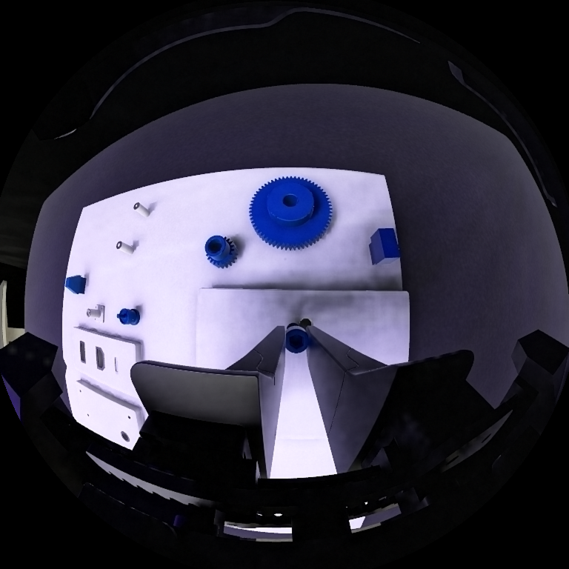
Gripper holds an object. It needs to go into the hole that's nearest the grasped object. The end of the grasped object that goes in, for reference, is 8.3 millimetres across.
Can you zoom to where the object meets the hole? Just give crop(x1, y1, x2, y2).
crop(240, 280, 340, 380)
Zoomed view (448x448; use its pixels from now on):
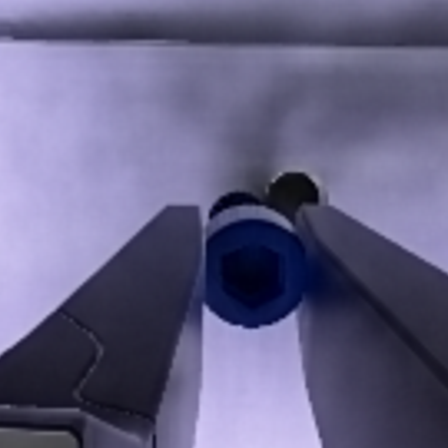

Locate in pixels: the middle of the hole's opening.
(296, 202)

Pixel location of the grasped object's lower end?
(237, 219)

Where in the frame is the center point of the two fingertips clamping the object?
(236, 247)

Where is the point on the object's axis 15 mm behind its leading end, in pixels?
(244, 245)

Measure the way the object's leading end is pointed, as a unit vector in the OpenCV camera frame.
[-0.01, 0.00, 1.00]

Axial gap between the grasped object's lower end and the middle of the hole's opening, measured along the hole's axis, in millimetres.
Hard to tell from nearly end-on: probably 0 to 4 mm. A look from the side would settle it.

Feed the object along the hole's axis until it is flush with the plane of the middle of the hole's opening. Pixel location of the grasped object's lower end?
(237, 218)

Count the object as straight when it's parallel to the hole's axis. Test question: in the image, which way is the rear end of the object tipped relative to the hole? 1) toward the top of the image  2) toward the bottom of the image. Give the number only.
2

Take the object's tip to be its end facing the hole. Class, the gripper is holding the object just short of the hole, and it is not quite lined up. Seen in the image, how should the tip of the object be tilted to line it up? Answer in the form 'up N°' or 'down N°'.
down 9°

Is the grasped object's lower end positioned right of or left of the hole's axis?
Left

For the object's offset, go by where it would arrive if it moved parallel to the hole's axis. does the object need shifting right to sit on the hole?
yes

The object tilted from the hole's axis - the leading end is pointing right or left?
Left

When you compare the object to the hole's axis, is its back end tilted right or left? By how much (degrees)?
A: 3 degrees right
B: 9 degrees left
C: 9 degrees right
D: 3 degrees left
A

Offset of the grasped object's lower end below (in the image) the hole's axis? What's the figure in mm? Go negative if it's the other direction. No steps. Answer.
2.2

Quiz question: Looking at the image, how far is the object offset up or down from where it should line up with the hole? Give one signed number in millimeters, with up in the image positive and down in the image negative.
-2.2 mm

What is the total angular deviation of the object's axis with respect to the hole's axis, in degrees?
10
